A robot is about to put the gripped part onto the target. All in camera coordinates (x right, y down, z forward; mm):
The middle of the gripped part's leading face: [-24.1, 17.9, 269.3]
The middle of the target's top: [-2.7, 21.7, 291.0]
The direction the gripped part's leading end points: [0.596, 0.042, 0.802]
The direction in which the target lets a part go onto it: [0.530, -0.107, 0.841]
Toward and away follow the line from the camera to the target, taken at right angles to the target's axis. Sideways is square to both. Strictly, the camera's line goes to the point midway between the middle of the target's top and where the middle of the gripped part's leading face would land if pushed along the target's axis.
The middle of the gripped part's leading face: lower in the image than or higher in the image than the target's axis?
higher
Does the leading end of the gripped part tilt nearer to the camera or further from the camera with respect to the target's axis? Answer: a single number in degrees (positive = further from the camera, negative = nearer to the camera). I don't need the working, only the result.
-2
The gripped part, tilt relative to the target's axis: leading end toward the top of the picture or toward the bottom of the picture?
down
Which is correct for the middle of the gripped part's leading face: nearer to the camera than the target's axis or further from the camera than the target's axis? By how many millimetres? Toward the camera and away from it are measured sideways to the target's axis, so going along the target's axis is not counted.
4.4 mm further
